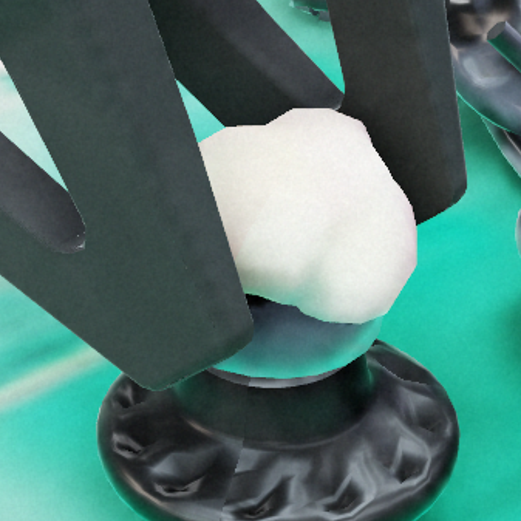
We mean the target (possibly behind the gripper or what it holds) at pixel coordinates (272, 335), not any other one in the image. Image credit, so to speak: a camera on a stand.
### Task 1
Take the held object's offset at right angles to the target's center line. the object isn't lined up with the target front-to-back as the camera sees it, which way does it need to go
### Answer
back, away from the camera
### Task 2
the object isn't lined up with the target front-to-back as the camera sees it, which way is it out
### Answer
forward, toward the camera
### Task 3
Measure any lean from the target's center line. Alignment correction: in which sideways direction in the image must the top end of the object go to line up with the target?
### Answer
Left
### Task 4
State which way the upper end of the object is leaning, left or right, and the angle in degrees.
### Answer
Right, 9 degrees
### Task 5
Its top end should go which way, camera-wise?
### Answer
Away from the camera.
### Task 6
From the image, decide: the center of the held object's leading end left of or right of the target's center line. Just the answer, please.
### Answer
left
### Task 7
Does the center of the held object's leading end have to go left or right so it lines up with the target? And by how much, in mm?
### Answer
right, 1 mm
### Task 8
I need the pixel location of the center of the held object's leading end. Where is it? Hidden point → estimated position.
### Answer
(258, 296)
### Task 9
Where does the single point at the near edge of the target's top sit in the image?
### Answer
(272, 384)
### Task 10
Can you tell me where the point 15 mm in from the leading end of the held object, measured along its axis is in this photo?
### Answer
(282, 170)
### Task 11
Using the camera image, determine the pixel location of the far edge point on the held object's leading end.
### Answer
(260, 227)
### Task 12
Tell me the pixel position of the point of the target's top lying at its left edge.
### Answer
(186, 335)
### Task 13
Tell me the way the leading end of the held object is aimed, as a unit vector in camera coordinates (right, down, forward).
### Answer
[-0.01, 0.74, 0.68]
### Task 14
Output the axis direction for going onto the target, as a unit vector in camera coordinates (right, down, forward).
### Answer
[0.13, 0.81, 0.57]
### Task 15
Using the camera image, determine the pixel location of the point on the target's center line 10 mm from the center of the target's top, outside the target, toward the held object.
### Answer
(272, 255)
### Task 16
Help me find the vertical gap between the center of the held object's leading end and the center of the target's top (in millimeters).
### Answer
8 mm
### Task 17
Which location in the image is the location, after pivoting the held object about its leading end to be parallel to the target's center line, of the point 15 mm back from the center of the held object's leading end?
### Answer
(257, 162)
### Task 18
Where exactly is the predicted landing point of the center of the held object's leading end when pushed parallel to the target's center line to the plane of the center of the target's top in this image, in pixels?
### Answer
(258, 362)
